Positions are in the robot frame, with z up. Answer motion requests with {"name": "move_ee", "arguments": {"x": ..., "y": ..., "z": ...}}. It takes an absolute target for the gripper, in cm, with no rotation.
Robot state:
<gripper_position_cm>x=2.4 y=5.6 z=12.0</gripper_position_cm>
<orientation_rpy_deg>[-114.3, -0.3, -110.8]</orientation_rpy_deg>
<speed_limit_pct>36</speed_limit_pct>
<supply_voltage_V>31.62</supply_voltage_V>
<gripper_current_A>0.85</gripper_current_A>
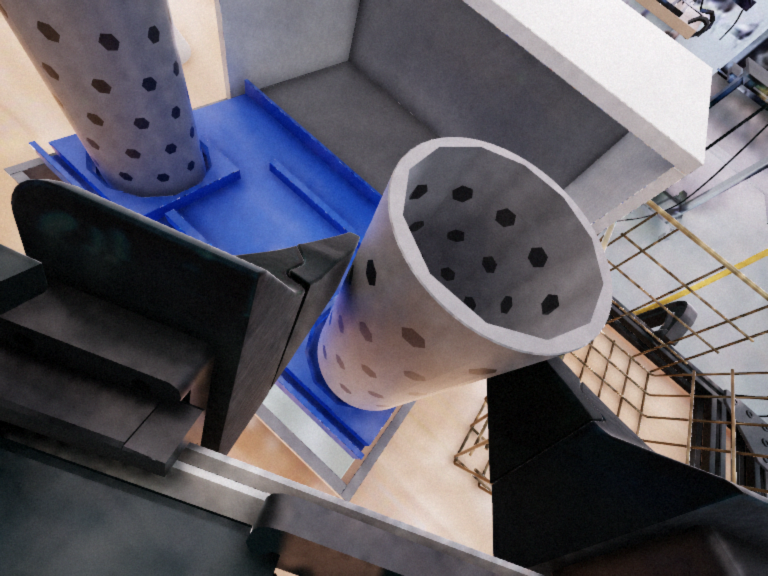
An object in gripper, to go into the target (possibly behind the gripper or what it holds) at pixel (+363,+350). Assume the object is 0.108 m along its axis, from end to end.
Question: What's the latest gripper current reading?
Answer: 0.85 A
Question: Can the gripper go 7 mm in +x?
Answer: {"name": "move_ee", "arguments": {"x": 3.1, "y": 5.6, "z": 12.0}}
